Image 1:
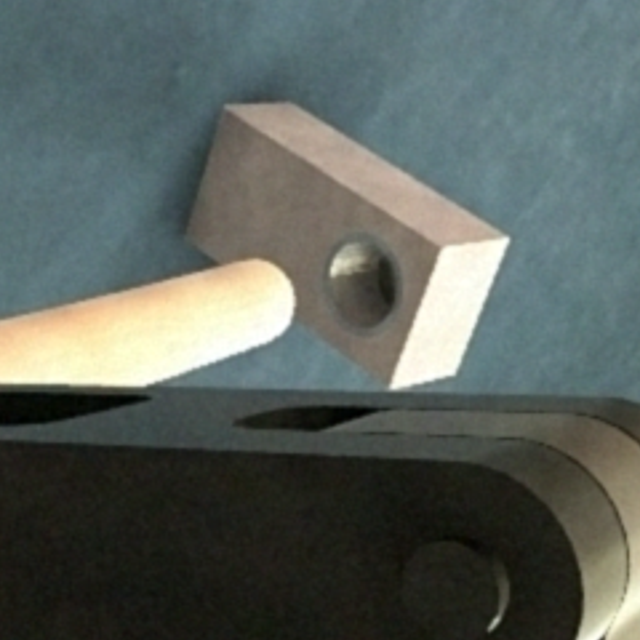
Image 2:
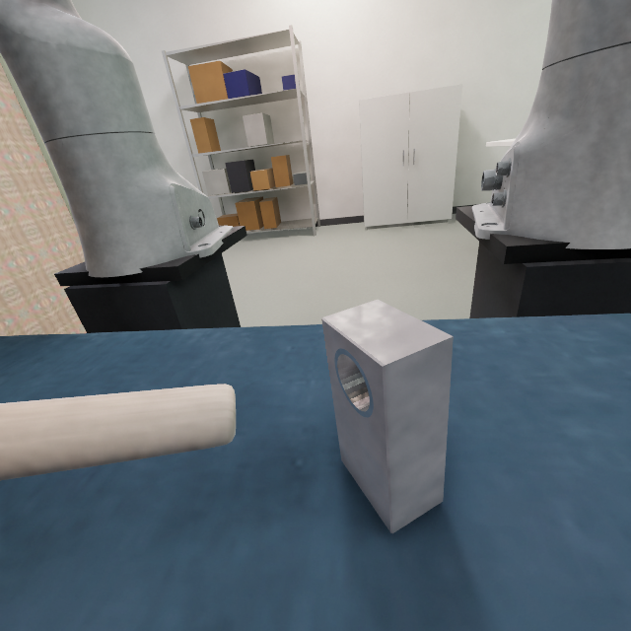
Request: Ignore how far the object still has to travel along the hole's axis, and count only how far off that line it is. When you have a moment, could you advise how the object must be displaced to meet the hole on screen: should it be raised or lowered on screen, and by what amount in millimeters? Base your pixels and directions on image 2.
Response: Lowered, 4.5 mm
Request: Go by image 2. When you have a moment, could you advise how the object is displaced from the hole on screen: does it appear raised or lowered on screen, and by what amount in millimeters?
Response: Raised, 4.5 mm
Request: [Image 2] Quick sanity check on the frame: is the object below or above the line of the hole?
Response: Above
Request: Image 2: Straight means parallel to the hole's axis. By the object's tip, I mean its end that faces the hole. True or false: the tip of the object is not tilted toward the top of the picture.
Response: True
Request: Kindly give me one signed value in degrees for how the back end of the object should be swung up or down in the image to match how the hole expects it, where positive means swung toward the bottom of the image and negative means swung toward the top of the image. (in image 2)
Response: +16.3°
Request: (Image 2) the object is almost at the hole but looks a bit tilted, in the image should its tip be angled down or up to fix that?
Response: its tip should be angled up.
